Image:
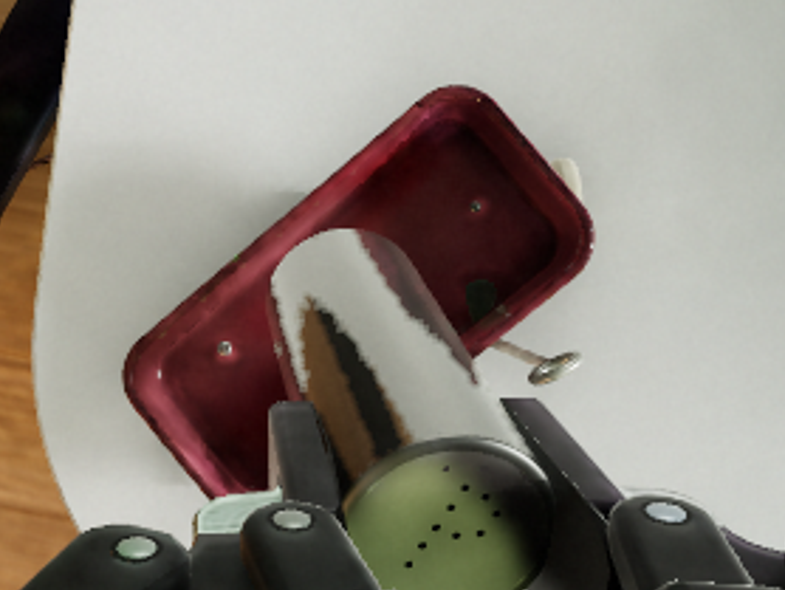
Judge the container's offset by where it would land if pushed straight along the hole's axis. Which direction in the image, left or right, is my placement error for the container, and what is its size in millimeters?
Left, 1.5 mm
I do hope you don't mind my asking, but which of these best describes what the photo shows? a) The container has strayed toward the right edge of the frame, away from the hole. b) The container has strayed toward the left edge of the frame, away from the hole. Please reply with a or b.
b
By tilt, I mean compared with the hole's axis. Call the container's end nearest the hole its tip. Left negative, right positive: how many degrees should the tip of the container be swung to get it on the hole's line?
11°
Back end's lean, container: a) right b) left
a
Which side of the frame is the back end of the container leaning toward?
Right
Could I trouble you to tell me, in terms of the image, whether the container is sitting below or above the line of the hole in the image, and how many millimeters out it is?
Above, 1.7 mm
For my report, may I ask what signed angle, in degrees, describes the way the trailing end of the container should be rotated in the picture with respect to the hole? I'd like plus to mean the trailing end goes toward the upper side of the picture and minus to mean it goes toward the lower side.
+24°
